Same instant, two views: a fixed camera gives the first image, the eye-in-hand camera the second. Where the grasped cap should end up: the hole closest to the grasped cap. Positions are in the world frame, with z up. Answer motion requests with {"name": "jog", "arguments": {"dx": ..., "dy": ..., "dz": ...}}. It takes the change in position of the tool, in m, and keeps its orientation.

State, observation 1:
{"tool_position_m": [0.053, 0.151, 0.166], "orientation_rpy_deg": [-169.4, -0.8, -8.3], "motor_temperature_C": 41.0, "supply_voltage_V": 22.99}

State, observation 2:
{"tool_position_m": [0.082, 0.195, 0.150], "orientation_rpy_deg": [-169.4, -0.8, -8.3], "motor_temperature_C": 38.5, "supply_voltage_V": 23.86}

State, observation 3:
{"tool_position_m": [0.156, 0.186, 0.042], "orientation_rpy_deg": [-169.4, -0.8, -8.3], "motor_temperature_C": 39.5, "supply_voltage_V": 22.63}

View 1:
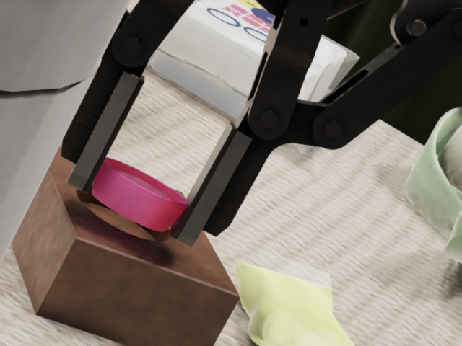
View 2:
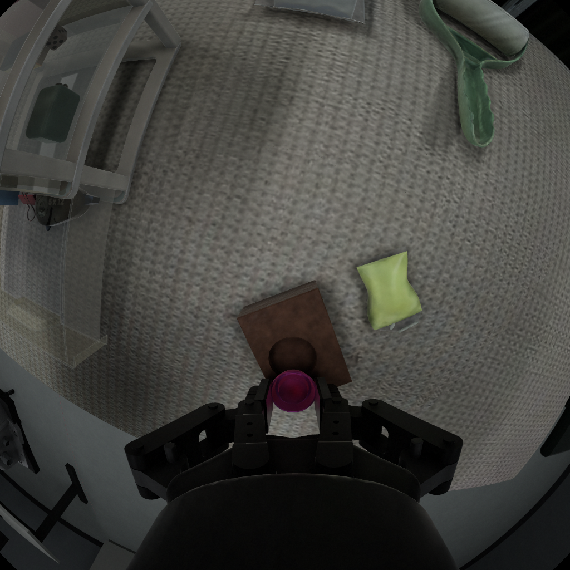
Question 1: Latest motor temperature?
39.5 C
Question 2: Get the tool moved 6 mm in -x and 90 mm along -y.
{"name": "jog", "arguments": {"dx": -0.006, "dy": -0.090, "dz": 0.000}}
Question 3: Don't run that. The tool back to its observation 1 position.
{"name": "jog", "arguments": {"dx": -0.103, "dy": -0.035, "dz": 0.124}}
